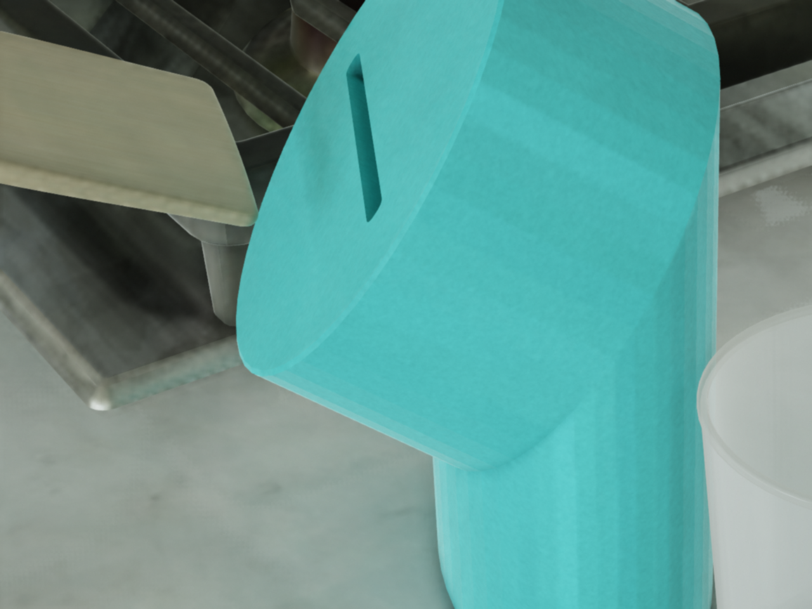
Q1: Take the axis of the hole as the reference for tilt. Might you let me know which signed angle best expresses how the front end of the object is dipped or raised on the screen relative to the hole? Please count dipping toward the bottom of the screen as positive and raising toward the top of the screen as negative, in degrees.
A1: -15°
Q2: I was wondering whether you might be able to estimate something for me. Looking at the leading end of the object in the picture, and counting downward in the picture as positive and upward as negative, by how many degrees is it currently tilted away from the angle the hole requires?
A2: -15°
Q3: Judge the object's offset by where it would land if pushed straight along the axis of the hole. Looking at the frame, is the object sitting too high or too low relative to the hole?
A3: Too low
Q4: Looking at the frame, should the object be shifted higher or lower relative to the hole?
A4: Higher
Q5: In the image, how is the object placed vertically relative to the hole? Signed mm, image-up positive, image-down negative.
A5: -13.8 mm
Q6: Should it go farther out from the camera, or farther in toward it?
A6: Farther in toward the camera, 26.2 mm.
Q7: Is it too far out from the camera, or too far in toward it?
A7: Too far out from the camera, 26.2 mm.
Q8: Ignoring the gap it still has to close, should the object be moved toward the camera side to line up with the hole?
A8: Yes
